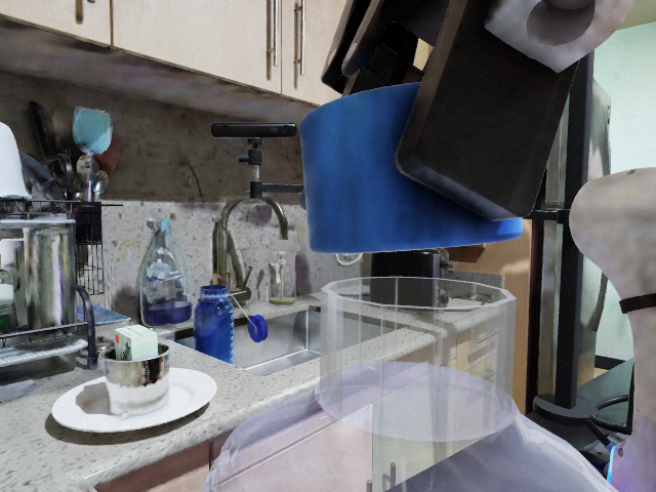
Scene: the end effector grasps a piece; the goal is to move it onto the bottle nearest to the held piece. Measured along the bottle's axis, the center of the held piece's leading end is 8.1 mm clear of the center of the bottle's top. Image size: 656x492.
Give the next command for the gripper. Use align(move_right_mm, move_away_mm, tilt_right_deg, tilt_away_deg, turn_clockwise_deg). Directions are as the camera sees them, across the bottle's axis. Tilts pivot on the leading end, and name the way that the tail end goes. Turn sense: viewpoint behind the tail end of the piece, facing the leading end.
align(0.5, -5.4, 6, -1, 0)
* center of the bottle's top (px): (413, 289)
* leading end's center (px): (412, 245)
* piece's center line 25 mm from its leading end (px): (403, 122)
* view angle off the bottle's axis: 80.7°
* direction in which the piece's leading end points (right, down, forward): [0.09, 1.00, 0.04]
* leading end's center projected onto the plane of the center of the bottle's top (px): (411, 285)
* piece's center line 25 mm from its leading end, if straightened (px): (415, 121)
